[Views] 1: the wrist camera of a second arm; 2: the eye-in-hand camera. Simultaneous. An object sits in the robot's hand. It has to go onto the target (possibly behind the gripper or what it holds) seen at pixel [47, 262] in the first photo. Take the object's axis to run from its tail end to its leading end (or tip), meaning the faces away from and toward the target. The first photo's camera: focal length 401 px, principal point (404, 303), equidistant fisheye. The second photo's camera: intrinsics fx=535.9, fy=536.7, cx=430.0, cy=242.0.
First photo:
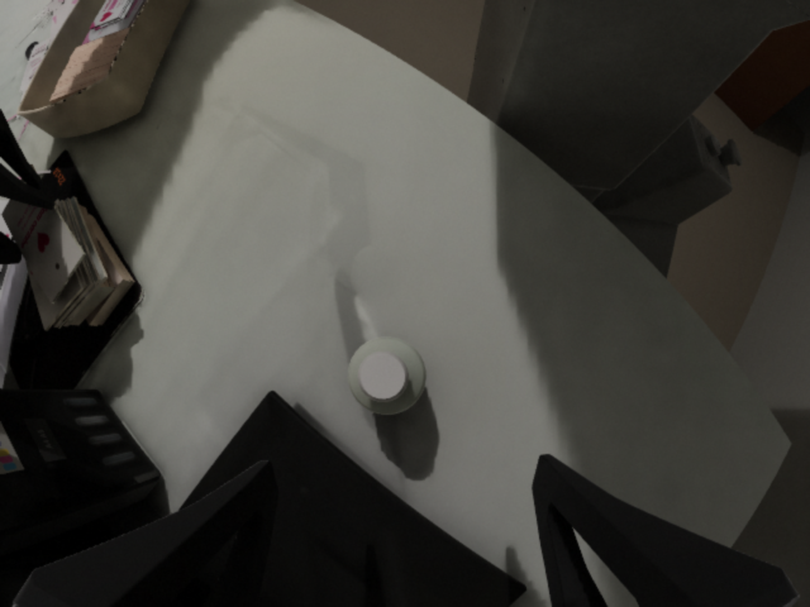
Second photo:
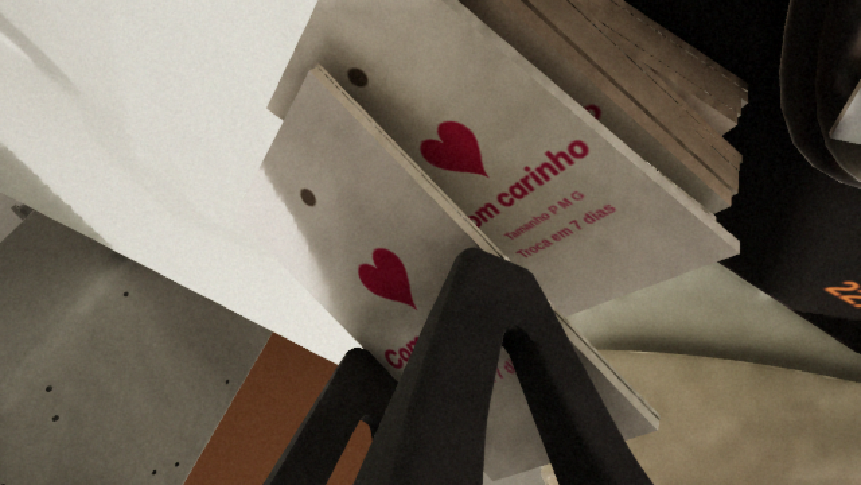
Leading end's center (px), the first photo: (40, 232)
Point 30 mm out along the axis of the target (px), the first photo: (18, 251)
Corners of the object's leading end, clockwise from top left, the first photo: (33, 164), (86, 254), (54, 304), (4, 214)
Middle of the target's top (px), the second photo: (487, 176)
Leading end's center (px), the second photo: (422, 298)
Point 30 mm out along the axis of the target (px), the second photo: (438, 296)
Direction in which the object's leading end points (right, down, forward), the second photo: [0.49, -0.49, 0.72]
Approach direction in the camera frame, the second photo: [0.33, -0.75, 0.57]
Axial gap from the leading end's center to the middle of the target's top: 21 mm
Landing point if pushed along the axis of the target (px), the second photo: (453, 224)
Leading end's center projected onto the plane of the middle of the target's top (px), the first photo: (60, 241)

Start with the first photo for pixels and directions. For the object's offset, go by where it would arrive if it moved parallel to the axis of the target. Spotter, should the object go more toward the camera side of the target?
No

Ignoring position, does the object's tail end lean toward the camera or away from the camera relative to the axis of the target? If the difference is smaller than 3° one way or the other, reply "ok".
Toward

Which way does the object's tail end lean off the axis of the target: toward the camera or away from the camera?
Toward

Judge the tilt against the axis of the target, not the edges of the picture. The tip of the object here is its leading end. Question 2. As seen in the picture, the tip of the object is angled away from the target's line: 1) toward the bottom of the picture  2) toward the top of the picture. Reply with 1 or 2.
2

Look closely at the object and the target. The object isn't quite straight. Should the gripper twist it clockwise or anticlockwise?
clockwise

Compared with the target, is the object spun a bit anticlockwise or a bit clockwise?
anticlockwise
